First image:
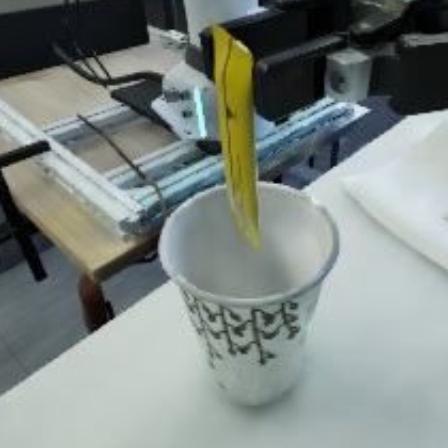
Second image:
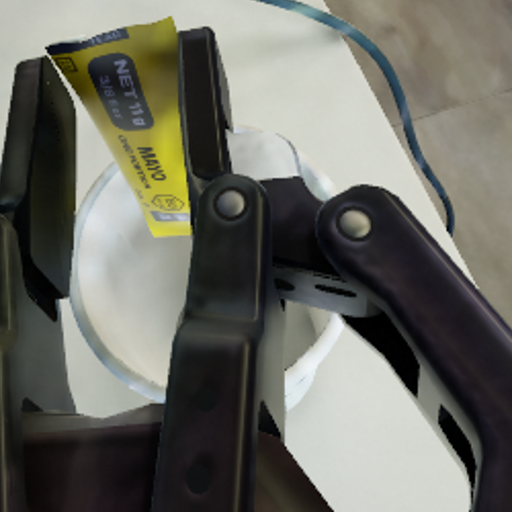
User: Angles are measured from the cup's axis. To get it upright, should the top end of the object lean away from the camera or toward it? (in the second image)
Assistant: toward
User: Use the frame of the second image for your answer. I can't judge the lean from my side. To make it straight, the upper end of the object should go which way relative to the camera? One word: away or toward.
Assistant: toward
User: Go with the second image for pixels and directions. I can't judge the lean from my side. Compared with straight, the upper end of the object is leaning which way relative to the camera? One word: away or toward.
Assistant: away
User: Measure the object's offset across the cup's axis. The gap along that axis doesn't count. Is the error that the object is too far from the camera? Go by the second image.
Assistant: Yes
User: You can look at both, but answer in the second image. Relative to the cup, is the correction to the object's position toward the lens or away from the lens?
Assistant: Toward the lens
